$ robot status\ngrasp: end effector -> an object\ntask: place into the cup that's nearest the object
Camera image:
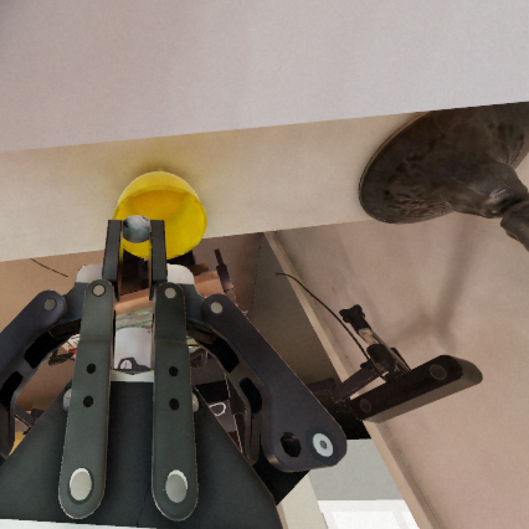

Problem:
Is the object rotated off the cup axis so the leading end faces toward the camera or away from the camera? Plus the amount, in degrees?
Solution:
toward, 3.6 deg

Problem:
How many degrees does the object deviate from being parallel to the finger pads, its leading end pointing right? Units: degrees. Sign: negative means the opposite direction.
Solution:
0.1

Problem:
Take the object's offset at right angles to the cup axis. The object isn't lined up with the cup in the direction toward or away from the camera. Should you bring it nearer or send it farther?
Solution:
Farther

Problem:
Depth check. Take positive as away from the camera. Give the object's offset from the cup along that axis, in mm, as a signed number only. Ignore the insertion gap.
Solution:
-11.9

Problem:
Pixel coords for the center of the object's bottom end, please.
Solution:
(136, 225)

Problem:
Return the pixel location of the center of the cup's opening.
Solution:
(159, 227)

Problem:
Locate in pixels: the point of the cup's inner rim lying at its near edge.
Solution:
(159, 189)

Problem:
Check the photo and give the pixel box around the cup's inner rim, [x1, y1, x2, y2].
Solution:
[115, 190, 203, 257]

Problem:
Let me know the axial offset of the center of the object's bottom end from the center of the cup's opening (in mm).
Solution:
12.0 mm

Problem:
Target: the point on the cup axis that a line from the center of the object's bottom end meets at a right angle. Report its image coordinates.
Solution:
(160, 240)

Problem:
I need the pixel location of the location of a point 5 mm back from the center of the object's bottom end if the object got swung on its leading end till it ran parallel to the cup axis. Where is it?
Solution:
(136, 231)

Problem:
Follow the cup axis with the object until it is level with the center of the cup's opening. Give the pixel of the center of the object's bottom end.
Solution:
(137, 212)

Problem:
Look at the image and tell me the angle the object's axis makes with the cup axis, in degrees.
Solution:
3.6 deg
